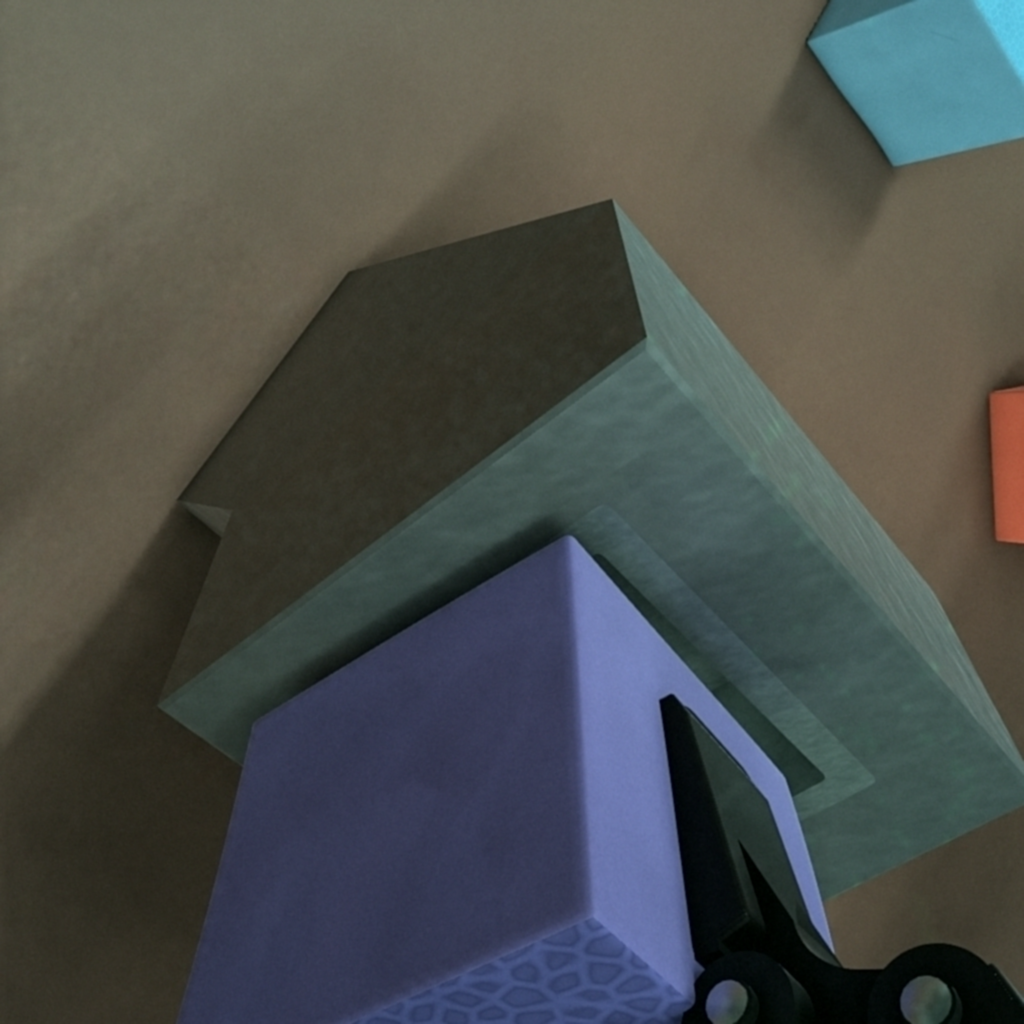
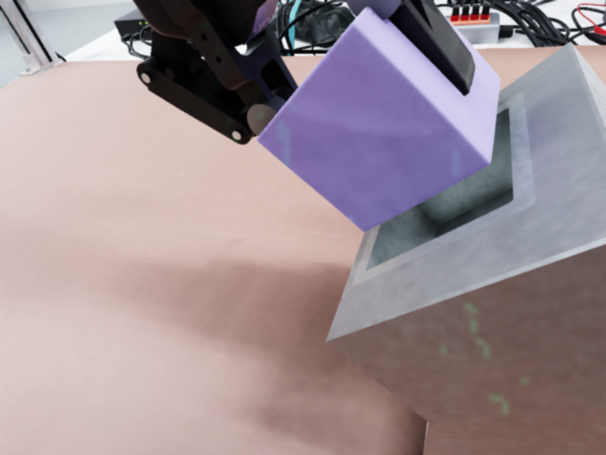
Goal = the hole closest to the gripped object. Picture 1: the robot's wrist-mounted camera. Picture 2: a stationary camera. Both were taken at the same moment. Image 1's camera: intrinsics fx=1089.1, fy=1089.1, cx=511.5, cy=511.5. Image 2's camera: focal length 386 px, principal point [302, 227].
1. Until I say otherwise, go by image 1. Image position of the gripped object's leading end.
[524, 749]
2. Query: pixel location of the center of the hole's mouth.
[569, 763]
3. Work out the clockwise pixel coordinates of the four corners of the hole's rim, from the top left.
[305, 749], [598, 550], [827, 778], [546, 927]
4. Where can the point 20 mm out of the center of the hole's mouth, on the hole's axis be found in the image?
[575, 860]
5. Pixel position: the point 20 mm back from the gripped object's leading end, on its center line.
[525, 853]
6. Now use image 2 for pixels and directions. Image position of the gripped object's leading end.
[431, 158]
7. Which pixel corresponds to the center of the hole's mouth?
[436, 190]
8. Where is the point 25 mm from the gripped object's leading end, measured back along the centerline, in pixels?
[389, 117]
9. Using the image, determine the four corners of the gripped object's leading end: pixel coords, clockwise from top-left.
[395, 155], [501, 78], [492, 164], [363, 236]
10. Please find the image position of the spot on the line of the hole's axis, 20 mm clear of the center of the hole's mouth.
[403, 156]
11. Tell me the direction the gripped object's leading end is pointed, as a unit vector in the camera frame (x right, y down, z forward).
[0.75, 0.62, 0.23]
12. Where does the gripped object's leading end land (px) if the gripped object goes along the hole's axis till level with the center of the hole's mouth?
[442, 170]
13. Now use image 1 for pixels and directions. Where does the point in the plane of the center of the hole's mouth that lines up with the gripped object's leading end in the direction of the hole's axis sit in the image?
[524, 716]
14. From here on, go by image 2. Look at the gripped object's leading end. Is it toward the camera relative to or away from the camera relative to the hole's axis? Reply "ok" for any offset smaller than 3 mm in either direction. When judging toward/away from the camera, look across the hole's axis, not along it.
away
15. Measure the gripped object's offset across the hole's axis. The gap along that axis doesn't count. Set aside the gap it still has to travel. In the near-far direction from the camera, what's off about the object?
It's too far from the camera.
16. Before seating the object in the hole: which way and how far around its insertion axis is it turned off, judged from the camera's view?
clockwise 4°
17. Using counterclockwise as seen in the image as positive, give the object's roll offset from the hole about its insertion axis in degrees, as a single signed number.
-4
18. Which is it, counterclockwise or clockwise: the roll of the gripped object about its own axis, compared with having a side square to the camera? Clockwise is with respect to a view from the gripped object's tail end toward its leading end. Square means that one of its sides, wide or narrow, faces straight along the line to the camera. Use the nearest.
clockwise
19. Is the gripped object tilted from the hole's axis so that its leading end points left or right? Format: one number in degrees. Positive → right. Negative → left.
1
